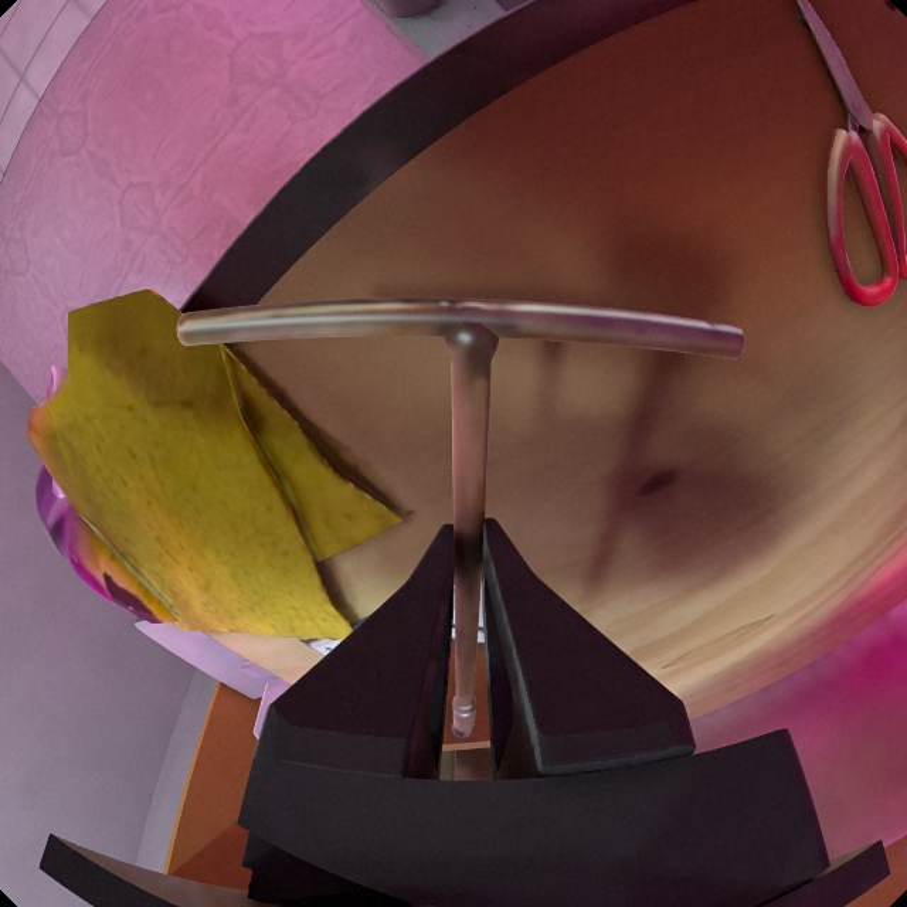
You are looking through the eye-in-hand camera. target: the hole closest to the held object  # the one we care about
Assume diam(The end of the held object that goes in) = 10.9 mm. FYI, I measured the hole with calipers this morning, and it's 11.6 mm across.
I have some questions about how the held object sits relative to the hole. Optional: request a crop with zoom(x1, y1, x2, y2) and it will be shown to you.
zoom(380, 660, 530, 810)
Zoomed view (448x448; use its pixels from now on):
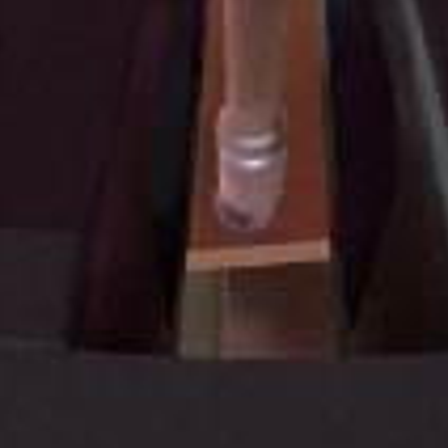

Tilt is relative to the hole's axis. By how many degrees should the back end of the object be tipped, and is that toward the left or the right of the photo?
21°, toward the right.

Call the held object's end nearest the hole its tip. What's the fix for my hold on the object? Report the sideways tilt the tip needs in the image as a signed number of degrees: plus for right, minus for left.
-21°

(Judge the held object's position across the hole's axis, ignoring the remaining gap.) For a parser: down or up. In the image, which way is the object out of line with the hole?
down

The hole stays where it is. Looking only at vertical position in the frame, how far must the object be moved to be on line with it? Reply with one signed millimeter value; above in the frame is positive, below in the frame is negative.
+6 mm
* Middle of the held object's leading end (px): (251, 189)
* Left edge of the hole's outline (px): (215, 200)
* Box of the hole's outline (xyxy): [215, 177, 270, 229]
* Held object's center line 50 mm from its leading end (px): (254, 83)
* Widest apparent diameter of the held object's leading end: 63 px
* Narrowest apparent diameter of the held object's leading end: 55 px
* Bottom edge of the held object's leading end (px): (251, 217)
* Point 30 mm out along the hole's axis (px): (304, 157)
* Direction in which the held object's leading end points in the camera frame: [0.01, 0.82, 0.58]
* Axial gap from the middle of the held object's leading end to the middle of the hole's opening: 26 mm
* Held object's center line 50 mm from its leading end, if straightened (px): (374, 91)
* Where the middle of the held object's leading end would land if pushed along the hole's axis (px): (200, 226)
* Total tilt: 21°
